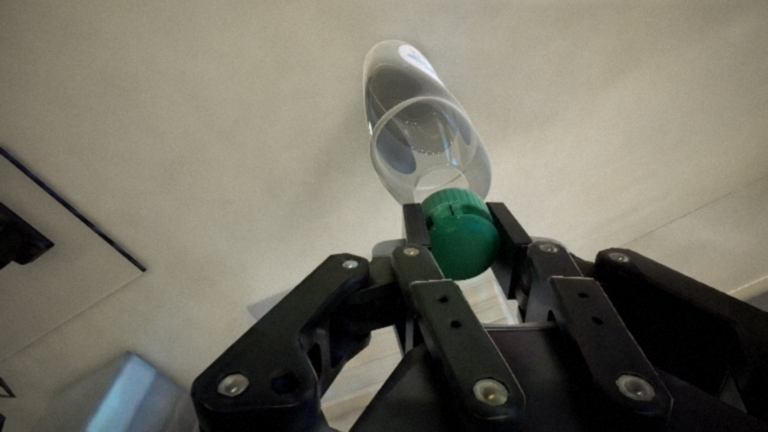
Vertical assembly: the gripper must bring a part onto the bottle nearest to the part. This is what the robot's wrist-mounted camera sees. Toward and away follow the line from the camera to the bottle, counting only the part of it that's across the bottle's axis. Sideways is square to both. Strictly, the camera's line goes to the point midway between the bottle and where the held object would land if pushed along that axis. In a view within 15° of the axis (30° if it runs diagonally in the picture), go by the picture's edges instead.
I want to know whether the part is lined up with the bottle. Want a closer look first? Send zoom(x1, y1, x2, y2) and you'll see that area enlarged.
zoom(360, 140, 510, 290)
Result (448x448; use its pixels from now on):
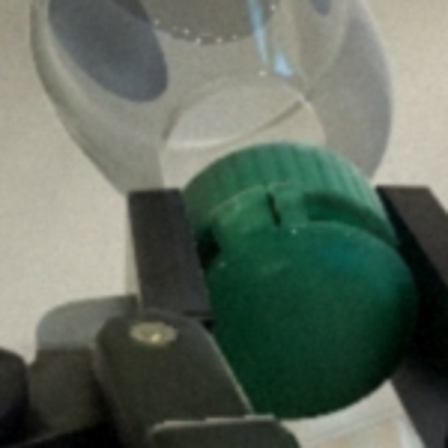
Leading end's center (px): (272, 240)
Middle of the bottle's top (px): (239, 148)
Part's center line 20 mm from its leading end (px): (301, 327)
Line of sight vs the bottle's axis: 28°
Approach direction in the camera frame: [-0.03, -0.50, 0.87]
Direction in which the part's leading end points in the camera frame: [-0.04, -0.51, 0.86]

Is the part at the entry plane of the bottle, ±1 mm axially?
No
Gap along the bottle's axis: 18.2 mm

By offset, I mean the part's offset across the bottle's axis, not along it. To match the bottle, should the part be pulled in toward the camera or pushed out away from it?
Pulled in

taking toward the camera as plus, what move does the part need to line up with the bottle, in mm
+5.1 mm
